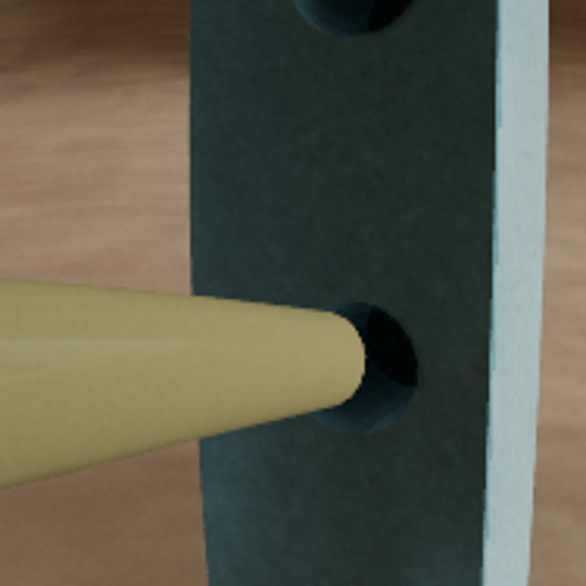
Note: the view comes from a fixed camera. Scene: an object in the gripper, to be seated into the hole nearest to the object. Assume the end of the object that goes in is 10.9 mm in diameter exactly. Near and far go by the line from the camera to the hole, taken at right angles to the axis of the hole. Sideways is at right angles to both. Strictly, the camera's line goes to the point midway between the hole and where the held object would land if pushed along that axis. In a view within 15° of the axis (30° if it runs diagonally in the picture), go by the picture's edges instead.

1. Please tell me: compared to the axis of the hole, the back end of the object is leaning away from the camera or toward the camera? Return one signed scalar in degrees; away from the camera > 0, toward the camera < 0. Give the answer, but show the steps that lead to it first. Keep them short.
Leading end at (322, 359)
30 mm back along its center line: (66, 377)
If it were straight, that would be at (144, 443)
The difference has a component of 48.8 px away from the camera
At about 13.34 px/mm, that's 48.8 / 13.34 = 3.7 mm
Its back end leans asin(3.7 / 30) = 7° that way, so its leading end points toward the camera
=> 7
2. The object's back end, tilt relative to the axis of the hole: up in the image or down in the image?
up
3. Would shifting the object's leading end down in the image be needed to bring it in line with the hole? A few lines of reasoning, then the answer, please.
Leading end at (322, 359), hole at (351, 368)
Gap along the axis ≈ 6.1 mm
Pushed straight in, it lands at (345, 349)
Its miss has a component of 19.6 px up in the image
Scale that way ≈ 10.49 px/mm
Offset = 19.6 / 10.49 = 1.9 mm
=> yes
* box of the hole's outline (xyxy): [288, 301, 417, 434]
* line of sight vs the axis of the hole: 21°
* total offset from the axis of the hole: 1.9 mm
